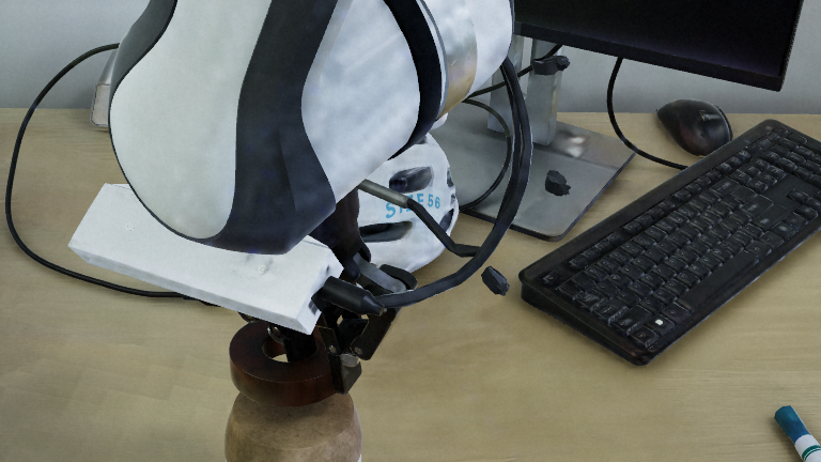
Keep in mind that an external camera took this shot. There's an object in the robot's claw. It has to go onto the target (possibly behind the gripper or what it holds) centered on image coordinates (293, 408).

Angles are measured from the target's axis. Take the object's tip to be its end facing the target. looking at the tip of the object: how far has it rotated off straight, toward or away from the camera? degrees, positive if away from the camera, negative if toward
-4°

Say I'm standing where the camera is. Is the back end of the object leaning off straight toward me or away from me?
Away

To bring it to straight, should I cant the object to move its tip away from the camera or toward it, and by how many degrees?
Tip away from the camera, 4°

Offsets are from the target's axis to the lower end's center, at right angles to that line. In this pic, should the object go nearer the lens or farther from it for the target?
Nearer

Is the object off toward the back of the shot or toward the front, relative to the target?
Toward the back

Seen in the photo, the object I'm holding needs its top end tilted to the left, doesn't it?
No

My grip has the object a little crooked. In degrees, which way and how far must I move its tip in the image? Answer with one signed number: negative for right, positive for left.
2°

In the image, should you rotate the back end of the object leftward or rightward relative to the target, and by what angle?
Rightward, 2°

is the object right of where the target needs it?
no

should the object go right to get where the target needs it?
yes
